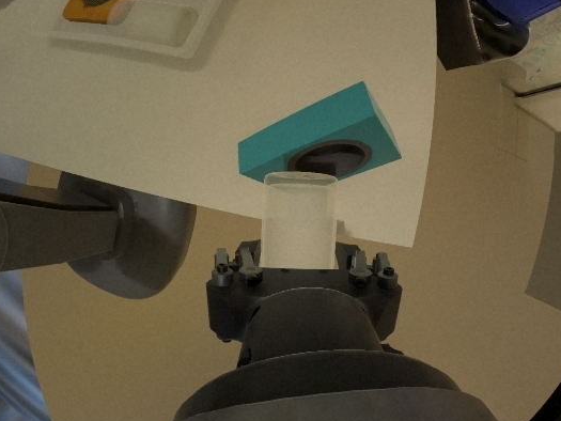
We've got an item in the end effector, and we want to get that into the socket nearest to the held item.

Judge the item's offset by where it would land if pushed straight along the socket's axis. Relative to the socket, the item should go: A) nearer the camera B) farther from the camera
B
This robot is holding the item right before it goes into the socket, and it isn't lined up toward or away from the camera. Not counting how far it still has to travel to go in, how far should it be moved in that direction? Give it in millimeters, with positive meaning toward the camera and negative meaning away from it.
-6.7 mm
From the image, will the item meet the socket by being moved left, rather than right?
No
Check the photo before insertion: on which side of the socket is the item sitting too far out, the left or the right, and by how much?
The left, 26.4 mm
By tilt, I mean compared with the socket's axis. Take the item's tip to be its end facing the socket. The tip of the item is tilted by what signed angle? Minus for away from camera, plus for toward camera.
+17°
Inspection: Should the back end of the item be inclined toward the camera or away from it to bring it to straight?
The back end should be inclined 17° toward the camera.
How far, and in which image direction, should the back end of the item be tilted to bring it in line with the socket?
13° to the right
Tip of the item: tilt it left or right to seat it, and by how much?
Left by 13°
